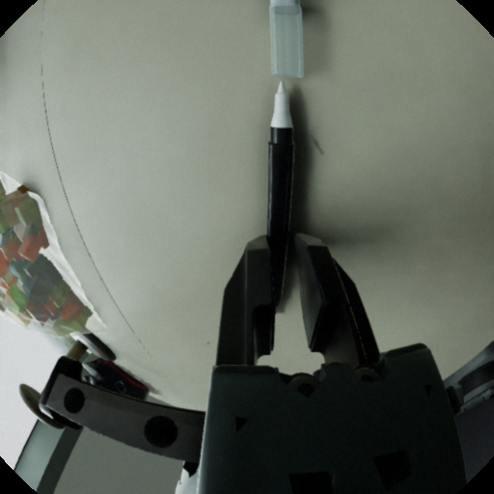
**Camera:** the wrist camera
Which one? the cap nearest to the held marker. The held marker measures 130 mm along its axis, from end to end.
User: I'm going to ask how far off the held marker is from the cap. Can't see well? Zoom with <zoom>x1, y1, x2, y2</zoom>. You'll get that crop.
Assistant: <zoom>240, 50, 340, 150</zoom>
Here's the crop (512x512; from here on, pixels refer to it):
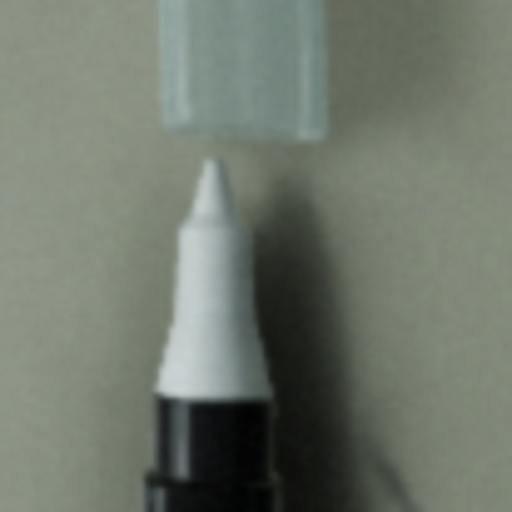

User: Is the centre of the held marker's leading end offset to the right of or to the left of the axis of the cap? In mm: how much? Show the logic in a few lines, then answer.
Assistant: Leading end at [214, 156], cap at [246, 132]
Gap along the axis ≈ 1.7 mm
Pushed straight in, it lands at [214, 134]
Its miss has a component of 32.0 px left
Scale that way ≈ 15.15 px/mm
Offset = 32.0 / 15.15 = 2.1 mm
Final answer: 2.1 mm left

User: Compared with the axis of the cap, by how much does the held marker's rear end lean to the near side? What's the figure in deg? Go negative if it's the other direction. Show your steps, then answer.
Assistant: If it were straight, the held marker would be seen about 85° from end-on
It's seen about 85° from end-on
Its rear end leans 85 - 85 = 0°
Final answer: 0

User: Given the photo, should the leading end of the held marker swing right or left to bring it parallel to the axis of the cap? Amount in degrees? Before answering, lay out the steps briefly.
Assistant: Leading end at [214, 156]
20 mm back along its center line: [213, 429]
If it were straight, that would be at [215, 429]
The difference has a component of 1.4 px left
At about 14.12 px/mm, that's 1.4 / 14.12 = 0.1 mm
Its rear end leans asin(0.1 / 20) = 0° that way
Final answer: 0°

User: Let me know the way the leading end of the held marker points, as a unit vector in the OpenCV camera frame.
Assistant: [-0.03, -0.79, -0.61]
